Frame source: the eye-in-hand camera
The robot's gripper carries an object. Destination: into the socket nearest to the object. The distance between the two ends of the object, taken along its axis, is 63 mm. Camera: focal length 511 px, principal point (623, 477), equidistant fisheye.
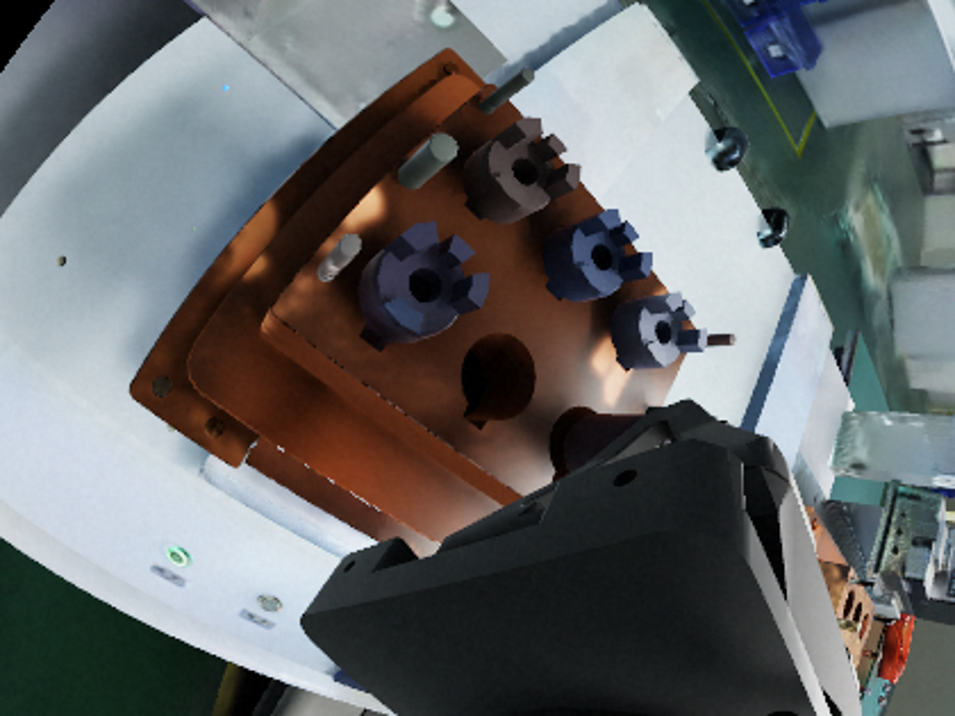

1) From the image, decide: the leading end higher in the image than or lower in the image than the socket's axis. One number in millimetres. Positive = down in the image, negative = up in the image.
0.1
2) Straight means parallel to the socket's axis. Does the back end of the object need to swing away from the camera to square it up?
Yes
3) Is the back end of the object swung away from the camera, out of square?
No
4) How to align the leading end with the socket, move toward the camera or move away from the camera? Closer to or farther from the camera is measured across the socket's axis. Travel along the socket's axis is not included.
Toward
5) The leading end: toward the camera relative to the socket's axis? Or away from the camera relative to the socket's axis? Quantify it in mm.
2.8 mm away
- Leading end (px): (596, 452)
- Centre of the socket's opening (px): (578, 450)
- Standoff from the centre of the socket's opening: 6.7 mm
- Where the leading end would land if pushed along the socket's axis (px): (584, 451)
